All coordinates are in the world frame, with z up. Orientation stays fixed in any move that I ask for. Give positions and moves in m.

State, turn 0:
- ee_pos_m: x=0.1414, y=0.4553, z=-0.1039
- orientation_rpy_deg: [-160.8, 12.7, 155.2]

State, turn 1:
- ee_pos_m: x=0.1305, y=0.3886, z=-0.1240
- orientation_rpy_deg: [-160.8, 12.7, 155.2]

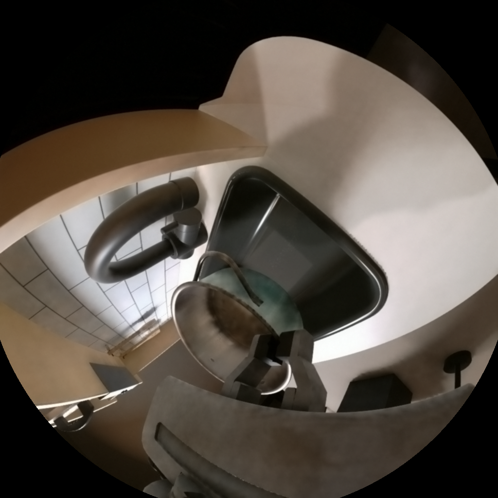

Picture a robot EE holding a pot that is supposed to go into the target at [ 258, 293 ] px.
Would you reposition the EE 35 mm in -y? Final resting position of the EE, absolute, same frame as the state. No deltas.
x=0.1305, y=0.3536, z=-0.1240

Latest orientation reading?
[-160.8, 12.7, 155.2]

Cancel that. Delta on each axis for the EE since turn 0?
x=-0.0109, y=-0.0667, z=-0.0201
